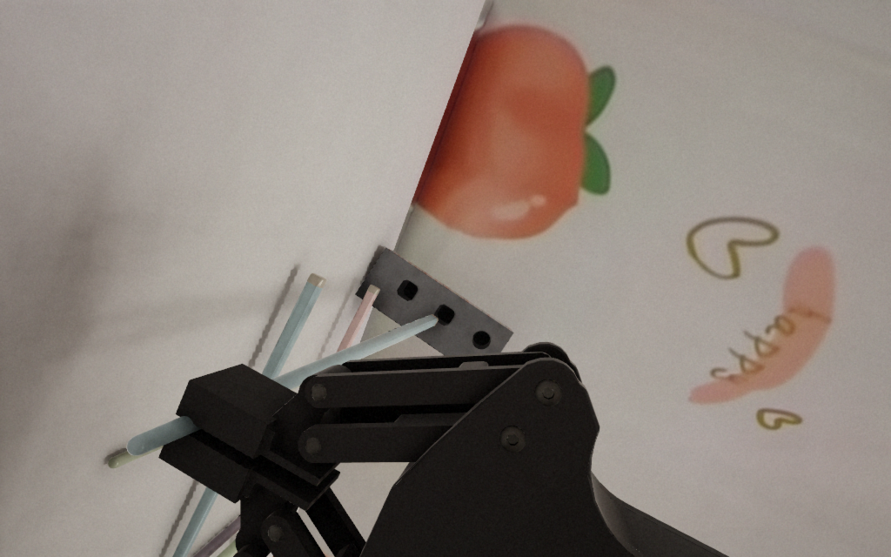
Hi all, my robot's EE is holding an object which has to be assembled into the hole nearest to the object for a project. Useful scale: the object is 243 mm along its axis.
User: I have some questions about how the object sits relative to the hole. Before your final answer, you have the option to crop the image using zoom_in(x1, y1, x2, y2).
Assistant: zoom_in(390, 280, 490, 380)
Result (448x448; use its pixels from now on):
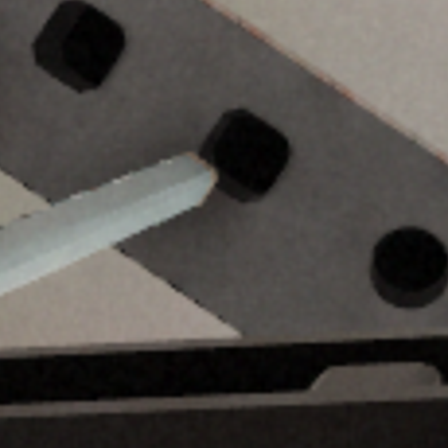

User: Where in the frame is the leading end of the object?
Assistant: x=192, y=178

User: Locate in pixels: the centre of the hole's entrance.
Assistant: x=242, y=155

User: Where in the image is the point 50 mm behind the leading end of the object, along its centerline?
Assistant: x=107, y=214

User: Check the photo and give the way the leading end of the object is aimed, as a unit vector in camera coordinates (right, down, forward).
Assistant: [0.19, -0.01, 0.98]

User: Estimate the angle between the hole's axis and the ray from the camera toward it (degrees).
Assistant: 6°

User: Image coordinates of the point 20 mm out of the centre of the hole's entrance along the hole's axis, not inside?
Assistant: x=230, y=161

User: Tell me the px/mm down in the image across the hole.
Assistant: 6.5

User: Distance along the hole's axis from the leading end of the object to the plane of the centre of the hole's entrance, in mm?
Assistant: Unclear when looking along the axis: probably 0 to 17 mm. A look from the side would settle it.

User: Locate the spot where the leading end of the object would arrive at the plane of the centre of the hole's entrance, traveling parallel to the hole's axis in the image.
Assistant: x=197, y=175

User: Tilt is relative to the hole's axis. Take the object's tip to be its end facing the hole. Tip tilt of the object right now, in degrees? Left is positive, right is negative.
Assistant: -6°

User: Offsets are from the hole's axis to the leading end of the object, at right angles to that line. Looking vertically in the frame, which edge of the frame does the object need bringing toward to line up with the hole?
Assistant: The top edge

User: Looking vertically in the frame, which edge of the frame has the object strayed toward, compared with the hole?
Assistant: The bottom edge

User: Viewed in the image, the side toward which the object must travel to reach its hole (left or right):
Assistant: Right

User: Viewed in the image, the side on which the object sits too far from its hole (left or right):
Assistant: Left

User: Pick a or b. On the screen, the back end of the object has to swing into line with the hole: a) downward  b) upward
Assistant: b

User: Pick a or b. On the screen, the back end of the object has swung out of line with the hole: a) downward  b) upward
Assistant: a
